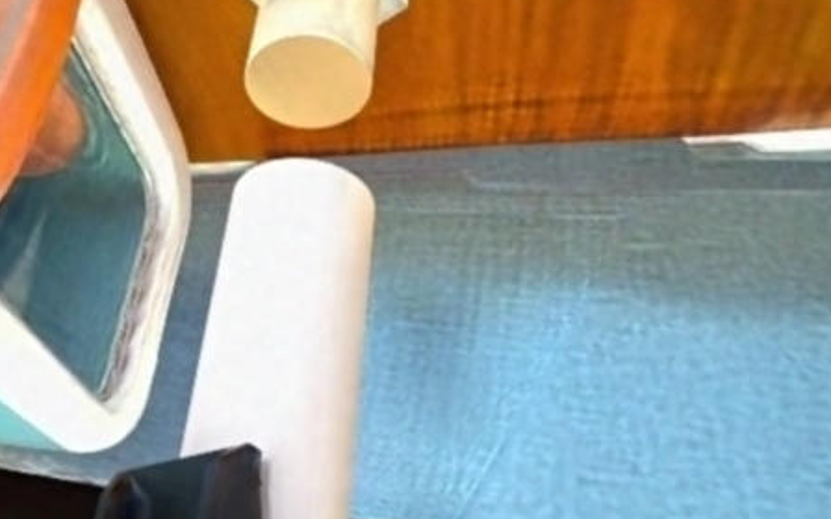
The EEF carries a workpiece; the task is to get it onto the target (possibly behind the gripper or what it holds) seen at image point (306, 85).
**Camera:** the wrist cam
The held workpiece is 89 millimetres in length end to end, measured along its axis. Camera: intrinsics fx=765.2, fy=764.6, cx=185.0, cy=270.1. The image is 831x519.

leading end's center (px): [302, 203]
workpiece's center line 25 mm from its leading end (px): [288, 305]
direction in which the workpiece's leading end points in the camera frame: [0.19, -0.84, 0.50]
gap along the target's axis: 33.4 mm
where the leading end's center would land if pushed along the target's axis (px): [318, 91]
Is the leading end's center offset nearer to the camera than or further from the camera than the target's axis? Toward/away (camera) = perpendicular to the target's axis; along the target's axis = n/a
further
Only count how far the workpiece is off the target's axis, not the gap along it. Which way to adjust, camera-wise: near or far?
Near.
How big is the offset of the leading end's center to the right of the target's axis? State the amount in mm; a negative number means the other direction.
3.0
